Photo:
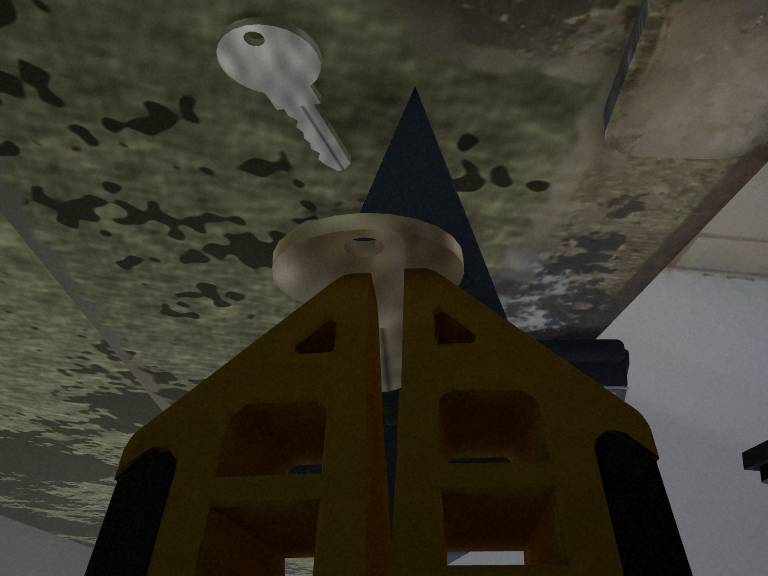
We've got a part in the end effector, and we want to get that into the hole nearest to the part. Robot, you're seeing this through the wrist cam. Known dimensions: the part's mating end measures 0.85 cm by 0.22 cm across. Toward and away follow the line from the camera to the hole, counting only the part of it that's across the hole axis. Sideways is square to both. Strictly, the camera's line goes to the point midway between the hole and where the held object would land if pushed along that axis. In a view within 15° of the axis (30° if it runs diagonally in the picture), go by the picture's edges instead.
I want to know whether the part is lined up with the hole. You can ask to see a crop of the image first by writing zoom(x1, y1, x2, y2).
zoom(330, 310, 460, 440)
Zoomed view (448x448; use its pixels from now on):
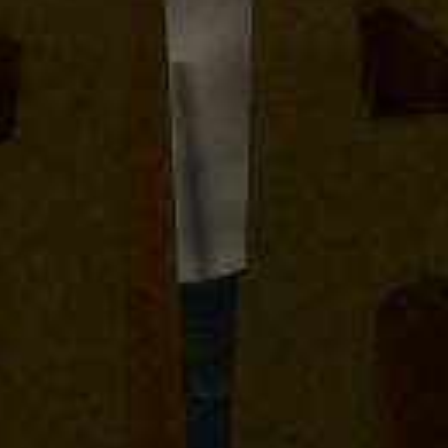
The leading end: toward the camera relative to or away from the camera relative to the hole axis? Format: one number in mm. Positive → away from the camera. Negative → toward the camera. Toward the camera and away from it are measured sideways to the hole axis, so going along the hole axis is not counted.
+1
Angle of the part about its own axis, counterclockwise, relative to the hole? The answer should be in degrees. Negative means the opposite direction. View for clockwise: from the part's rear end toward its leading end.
+3
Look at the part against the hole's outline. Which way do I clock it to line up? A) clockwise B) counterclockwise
A
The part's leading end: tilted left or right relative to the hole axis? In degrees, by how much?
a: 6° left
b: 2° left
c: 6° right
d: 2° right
a
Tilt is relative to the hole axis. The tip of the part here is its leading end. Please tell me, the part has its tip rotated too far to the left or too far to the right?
Too far to the left.
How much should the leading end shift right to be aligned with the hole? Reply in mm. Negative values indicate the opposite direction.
0
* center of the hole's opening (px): x=254, y=365
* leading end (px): x=193, y=262
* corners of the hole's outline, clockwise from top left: x=170, y=333, x=340, y=332, x=339, y=398, x=167, y=398
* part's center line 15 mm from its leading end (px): x=179, y=166
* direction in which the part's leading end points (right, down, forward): [0.05, 0.43, 0.90]
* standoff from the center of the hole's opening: 18 mm
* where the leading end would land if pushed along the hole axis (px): x=242, y=354
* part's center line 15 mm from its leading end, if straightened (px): x=144, y=169
